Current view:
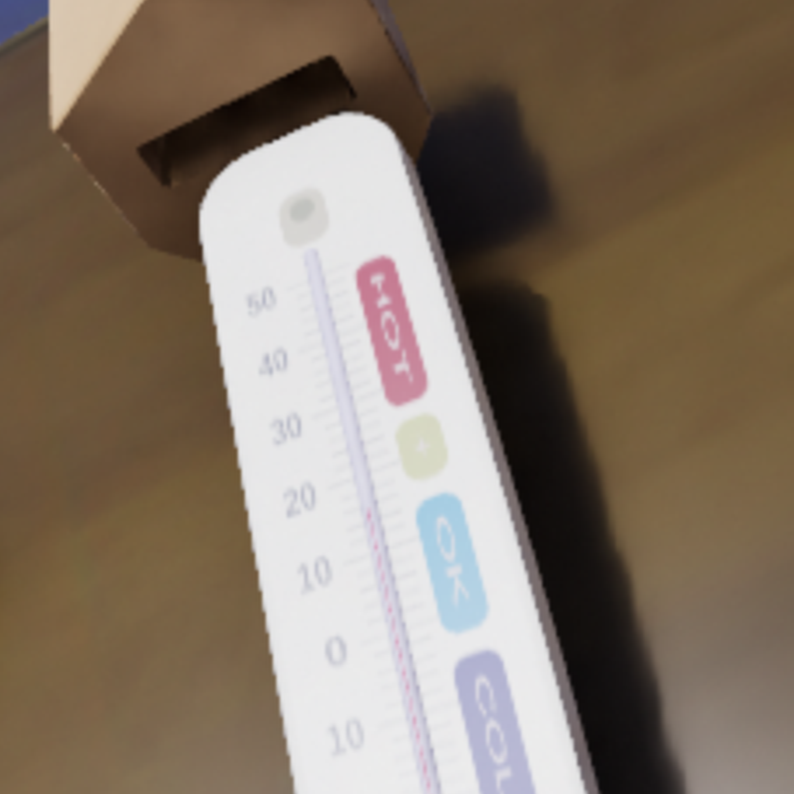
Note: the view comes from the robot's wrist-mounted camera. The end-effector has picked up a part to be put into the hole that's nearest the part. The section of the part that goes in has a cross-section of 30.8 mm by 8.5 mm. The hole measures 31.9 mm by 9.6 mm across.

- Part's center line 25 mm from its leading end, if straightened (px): [324, 271]
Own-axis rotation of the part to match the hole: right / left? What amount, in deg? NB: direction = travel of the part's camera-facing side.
0 degrees
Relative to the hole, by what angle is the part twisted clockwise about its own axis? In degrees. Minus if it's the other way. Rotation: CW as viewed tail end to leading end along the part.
0
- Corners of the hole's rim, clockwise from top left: [133, 148], [332, 52], [359, 99], [166, 190]
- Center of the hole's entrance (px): [246, 123]
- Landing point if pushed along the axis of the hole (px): [292, 139]
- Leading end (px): [295, 151]
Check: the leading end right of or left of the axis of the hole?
Right
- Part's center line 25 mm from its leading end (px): [328, 285]
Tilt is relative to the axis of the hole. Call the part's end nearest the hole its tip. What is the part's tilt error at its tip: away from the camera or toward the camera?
The tip is off by 6° toward the camera.
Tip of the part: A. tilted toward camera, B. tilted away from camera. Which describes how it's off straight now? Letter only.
A
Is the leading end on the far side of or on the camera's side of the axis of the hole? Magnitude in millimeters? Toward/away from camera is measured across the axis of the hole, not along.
5 mm to the far side
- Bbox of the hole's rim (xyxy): [133, 52, 359, 190]
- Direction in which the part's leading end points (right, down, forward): [-0.13, -0.76, 0.63]
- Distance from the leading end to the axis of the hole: 8 mm
